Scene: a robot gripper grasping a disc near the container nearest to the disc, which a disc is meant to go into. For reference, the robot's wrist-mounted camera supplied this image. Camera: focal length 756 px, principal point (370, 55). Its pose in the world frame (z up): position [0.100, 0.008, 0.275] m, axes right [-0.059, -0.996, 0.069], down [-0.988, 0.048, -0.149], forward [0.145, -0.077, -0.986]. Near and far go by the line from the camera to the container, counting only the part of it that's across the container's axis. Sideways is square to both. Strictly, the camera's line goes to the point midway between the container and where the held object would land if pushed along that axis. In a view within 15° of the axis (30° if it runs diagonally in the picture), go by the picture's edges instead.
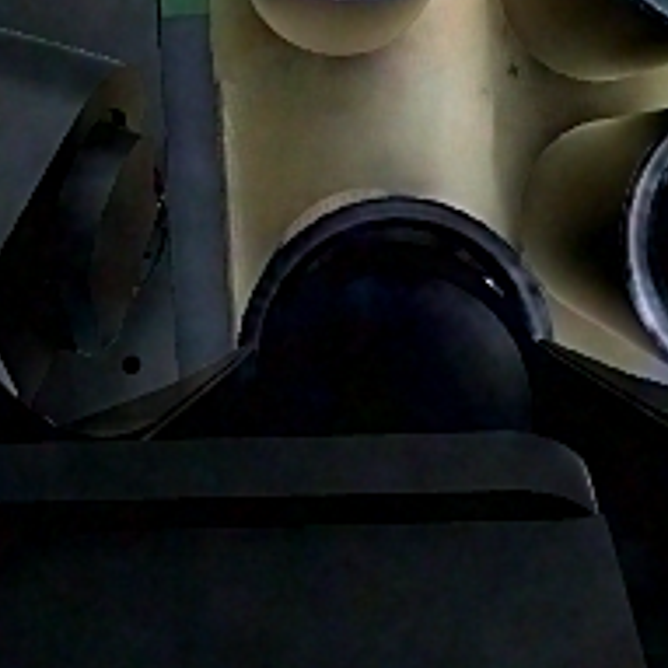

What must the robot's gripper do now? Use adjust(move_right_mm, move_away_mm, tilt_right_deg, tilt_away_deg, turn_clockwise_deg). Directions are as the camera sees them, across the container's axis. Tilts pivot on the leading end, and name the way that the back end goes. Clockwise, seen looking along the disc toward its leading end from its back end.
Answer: adjust(2.0, -2.1, 4, 0, 0)
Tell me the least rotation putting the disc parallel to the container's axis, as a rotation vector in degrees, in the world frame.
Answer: [4, 2, 0]
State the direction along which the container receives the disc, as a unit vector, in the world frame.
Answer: [0.00, 0.00, -1.00]
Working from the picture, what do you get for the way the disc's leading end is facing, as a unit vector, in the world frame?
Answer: [0.03, -0.07, -1.00]
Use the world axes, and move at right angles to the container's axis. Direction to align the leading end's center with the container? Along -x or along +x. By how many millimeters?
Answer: +x, 2.7 mm
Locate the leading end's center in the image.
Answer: (396, 380)
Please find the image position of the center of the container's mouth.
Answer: (398, 361)
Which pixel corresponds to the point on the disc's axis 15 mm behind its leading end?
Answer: (399, 404)
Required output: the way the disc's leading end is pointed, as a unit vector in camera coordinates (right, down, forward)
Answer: [0.00, 0.12, 0.99]
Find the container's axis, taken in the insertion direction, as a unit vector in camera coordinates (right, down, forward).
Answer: [-0.07, 0.15, 0.99]
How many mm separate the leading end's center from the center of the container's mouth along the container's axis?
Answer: Hard to tell when looking along the axis: probably 0 to 9 mm. A look from the side would help.
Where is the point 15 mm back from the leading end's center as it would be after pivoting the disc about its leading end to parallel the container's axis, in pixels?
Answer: (404, 401)
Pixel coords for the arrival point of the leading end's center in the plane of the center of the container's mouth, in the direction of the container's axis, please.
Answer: (394, 374)
